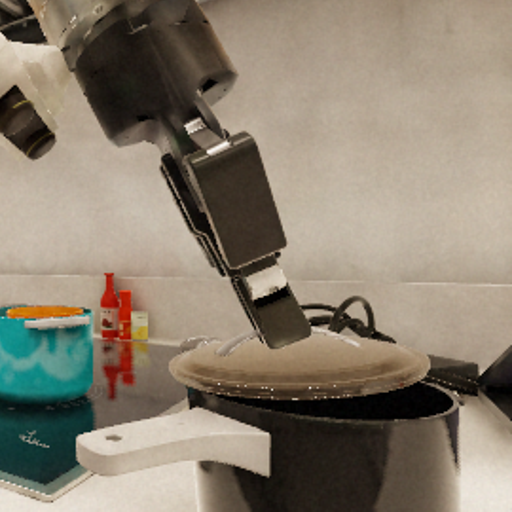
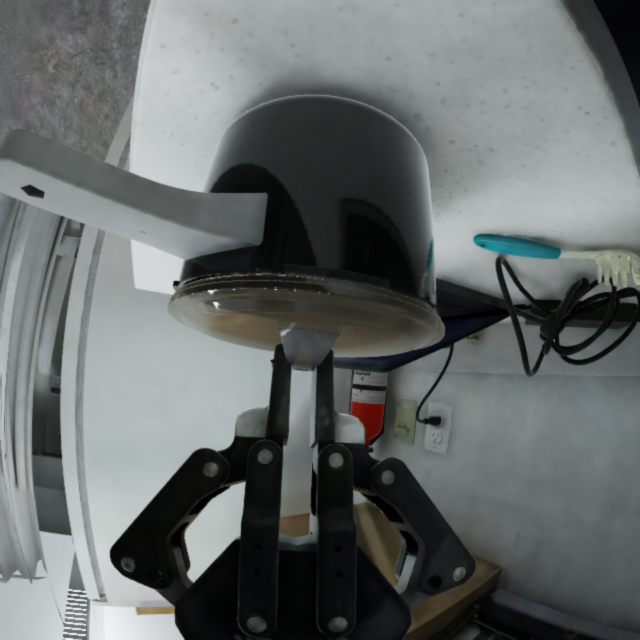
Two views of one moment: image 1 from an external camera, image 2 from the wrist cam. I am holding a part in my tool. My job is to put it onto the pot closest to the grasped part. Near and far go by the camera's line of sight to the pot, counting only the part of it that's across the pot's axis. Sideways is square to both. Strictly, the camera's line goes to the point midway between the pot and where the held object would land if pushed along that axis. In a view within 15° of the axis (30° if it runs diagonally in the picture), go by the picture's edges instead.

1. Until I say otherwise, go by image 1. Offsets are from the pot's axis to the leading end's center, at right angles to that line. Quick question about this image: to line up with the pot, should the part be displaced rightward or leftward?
It should be displaced rightward.

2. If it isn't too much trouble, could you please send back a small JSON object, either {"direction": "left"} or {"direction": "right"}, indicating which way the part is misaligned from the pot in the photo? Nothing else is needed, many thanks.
{"direction": "left"}

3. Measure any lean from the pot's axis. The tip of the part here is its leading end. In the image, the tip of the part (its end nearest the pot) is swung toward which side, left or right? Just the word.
right

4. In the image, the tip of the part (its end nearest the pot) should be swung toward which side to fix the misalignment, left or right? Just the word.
left
